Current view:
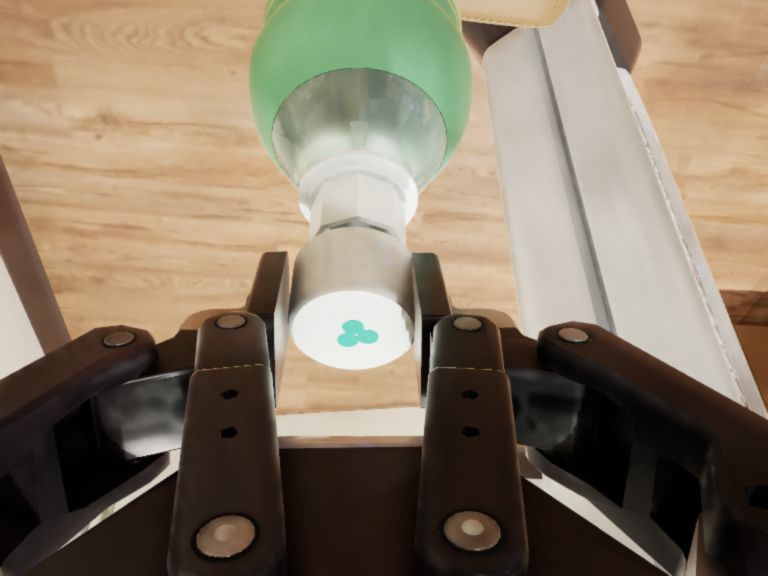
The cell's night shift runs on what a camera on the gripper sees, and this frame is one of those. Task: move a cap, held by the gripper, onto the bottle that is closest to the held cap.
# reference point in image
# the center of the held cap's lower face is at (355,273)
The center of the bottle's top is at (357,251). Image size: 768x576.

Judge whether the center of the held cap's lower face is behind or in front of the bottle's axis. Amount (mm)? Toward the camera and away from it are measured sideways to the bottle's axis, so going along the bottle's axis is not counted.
0.0 mm
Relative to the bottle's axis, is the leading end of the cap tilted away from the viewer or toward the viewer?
away
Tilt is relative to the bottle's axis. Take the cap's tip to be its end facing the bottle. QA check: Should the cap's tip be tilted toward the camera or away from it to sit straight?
The tip should be tilted 4° toward the camera.
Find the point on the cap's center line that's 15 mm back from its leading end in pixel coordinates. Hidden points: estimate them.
(353,319)
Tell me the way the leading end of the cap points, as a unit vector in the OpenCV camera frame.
[0.00, -0.72, 0.69]
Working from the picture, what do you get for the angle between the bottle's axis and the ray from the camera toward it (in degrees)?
47°
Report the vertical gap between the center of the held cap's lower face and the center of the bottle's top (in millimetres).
7.2 mm
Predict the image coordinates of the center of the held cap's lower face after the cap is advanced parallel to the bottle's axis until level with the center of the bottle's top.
(356,251)
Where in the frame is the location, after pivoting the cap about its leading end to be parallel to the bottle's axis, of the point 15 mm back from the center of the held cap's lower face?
(353,322)
